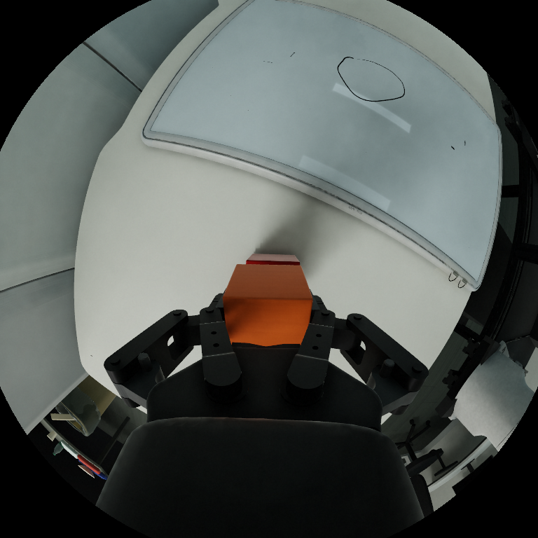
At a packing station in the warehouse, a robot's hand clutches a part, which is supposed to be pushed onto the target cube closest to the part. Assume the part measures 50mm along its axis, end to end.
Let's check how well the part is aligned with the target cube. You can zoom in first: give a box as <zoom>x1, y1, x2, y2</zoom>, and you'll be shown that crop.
<zoom>180, 200, 320, 340</zoom>
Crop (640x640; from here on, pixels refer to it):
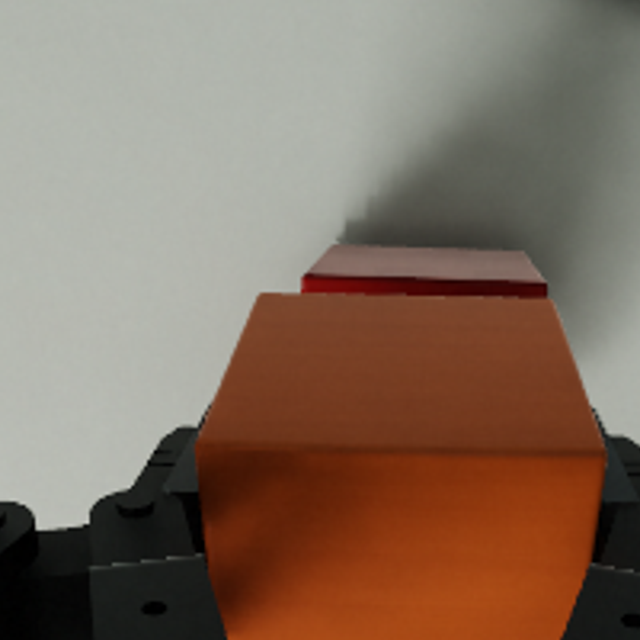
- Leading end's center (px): (403, 424)
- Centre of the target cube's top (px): (420, 399)
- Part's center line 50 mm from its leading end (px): (397, 611)
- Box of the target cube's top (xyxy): [300, 275, 549, 513]
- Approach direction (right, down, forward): [0.03, -0.20, 0.98]
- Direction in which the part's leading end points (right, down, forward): [0.01, -0.39, 0.92]
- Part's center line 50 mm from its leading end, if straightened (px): (389, 546)
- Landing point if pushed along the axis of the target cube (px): (407, 384)
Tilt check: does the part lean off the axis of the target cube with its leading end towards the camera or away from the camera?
Towards
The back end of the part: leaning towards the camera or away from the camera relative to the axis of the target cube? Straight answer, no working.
Away
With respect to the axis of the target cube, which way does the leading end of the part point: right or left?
Left
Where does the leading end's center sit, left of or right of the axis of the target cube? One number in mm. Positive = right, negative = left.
-3
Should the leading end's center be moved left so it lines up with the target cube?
No
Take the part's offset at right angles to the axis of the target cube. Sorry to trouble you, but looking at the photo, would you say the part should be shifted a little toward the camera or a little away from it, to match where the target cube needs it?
away
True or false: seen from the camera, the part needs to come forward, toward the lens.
False
